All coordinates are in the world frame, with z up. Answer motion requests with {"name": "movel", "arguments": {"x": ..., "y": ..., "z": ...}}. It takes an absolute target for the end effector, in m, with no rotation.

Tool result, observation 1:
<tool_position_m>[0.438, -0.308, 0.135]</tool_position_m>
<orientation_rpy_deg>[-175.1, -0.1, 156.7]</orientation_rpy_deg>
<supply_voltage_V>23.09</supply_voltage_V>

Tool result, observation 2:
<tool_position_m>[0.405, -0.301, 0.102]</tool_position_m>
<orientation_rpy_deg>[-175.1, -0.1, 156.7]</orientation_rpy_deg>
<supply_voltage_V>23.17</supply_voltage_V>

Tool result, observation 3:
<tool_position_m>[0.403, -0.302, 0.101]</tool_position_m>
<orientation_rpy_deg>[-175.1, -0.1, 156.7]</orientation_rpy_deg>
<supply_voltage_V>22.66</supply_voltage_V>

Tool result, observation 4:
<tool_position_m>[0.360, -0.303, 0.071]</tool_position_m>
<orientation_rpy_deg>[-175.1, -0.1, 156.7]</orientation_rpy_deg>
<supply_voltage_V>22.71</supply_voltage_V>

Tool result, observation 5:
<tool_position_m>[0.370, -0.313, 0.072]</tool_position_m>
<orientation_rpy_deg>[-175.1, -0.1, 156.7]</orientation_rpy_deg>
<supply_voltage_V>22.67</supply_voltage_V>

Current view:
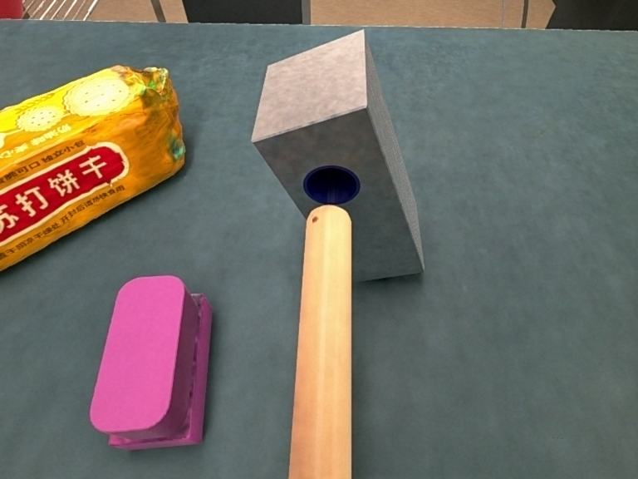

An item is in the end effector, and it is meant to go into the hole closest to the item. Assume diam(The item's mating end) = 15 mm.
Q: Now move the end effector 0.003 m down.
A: {"name": "movel", "arguments": {"x": 0.370, "y": -0.313, "z": 0.069}}

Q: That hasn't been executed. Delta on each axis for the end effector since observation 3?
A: [-0.033, -0.011, -0.029]
